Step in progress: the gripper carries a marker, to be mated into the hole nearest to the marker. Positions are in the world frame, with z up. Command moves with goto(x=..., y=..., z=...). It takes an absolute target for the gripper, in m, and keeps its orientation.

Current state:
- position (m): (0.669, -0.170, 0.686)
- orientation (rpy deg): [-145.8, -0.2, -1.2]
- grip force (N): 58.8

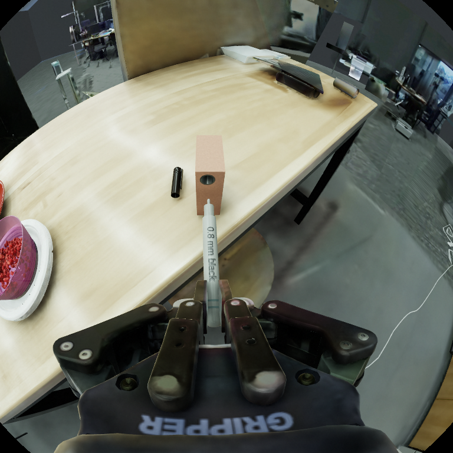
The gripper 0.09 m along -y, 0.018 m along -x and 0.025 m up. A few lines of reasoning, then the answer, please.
Now at (0.669, -0.170, 0.686)
Move by (-0.018, -0.090, 0.025)
x: 0.669 - 0.018 = 0.651
y: -0.170 - 0.090 = -0.260
z: 0.686 + 0.025 = 0.711
Answer: goto(x=0.651, y=-0.260, z=0.711)
